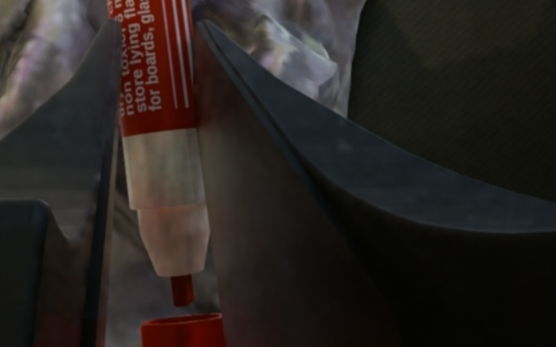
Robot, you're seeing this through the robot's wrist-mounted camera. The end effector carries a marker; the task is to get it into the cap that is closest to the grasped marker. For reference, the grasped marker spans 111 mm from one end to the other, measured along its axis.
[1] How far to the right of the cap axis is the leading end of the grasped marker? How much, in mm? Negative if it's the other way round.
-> 0
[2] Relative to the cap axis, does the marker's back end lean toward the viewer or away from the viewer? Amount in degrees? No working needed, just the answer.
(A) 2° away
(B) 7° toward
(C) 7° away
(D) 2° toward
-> B
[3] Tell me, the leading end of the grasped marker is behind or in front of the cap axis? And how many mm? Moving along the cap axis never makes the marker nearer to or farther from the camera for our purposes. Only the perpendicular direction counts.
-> Hard to tell from this view: somewhere between 6 mm in front and 4 mm behind. I'd look again from closer, or from another side.
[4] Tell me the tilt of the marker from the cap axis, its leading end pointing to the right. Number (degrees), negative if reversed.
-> +1
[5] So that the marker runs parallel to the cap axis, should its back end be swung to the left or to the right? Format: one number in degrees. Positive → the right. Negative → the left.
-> +1
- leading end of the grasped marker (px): x=184, y=304
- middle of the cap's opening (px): x=184, y=319
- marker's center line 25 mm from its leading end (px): x=168, y=173
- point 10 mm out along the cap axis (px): x=178, y=265
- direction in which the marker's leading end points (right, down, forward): [0.12, 0.98, -0.17]
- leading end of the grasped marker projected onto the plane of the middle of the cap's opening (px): x=185, y=319
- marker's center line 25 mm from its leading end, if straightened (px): x=171, y=173
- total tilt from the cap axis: 7°
